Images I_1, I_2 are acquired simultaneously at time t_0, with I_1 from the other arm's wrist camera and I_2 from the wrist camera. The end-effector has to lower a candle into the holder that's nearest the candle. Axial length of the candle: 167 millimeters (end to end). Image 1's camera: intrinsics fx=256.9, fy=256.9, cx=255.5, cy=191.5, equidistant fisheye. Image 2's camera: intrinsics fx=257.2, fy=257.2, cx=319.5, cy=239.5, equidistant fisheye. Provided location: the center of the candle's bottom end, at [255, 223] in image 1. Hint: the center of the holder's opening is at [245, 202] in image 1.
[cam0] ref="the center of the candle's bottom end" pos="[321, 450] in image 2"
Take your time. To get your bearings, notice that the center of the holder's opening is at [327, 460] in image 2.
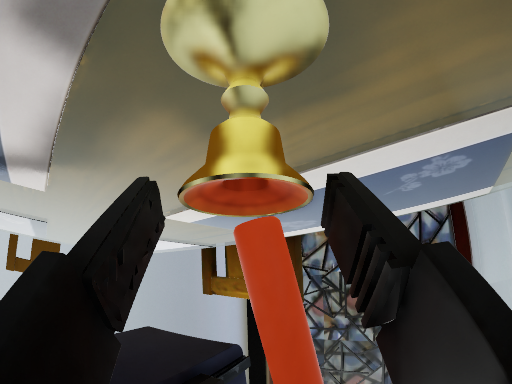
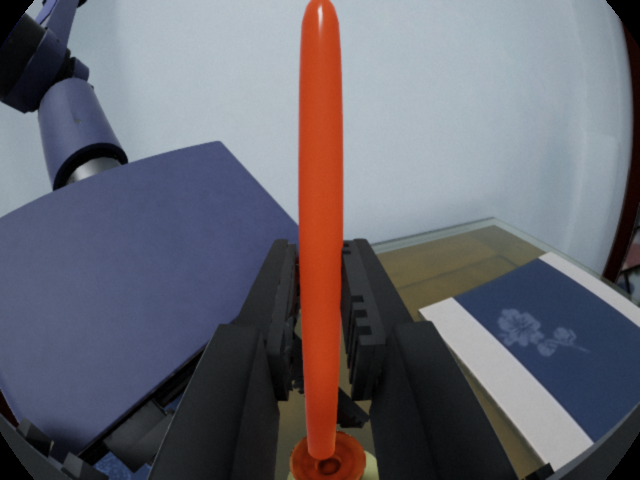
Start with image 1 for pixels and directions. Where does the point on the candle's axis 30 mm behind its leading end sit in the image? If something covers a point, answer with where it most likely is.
[288, 344]

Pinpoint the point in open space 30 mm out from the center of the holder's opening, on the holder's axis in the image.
[248, 320]

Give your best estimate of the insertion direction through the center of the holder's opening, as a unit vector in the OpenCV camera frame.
[-0.03, -0.95, 0.32]

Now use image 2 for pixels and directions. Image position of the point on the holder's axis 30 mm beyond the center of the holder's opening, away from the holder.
[319, 440]

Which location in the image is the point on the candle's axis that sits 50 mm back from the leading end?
[321, 375]

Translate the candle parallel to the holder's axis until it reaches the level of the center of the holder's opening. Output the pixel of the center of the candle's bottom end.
[322, 454]

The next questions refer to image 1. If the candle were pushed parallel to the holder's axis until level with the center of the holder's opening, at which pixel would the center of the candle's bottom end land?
[255, 197]

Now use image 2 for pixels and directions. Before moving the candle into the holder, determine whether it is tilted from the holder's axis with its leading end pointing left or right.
Left

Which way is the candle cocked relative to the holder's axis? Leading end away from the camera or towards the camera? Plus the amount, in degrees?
Towards, 9 deg

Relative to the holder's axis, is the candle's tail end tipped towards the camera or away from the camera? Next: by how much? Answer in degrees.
Away, 9 deg

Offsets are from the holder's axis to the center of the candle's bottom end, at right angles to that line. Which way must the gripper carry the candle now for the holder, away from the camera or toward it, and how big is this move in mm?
Toward the camera, 4.1 mm.

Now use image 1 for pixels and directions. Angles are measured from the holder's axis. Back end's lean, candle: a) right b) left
a
